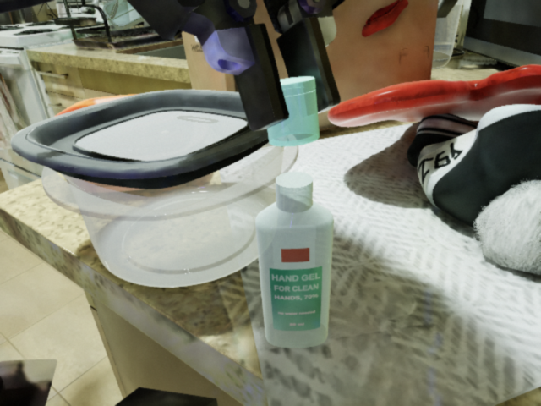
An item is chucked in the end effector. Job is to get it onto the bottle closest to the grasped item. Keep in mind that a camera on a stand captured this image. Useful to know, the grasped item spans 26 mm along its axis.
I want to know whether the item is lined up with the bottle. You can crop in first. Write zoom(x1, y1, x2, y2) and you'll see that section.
zoom(210, 60, 370, 220)
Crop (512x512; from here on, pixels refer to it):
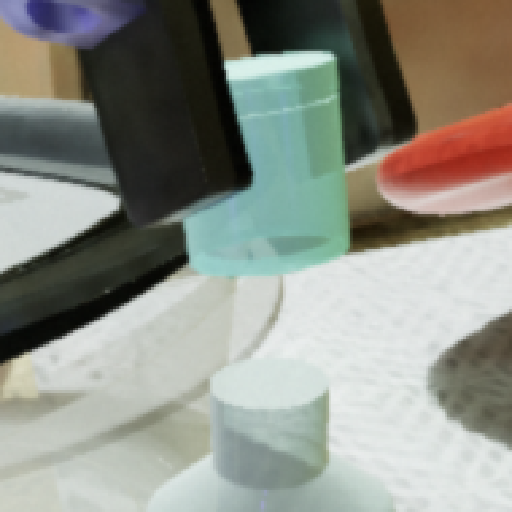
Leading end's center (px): (269, 255)
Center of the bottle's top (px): (268, 382)
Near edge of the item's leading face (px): (269, 277)
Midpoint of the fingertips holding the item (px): (277, 186)
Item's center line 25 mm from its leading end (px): (250, 69)
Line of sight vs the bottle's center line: 64°
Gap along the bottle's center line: 19 mm
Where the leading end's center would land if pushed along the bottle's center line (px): (272, 382)

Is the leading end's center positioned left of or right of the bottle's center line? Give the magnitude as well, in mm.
0 mm

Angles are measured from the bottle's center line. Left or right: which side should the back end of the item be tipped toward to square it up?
Right

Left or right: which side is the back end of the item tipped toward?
Left

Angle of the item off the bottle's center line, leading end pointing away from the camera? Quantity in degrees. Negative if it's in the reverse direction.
-6

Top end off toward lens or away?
away

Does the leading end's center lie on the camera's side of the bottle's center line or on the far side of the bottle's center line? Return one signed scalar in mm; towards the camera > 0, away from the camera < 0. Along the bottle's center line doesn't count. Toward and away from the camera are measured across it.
0
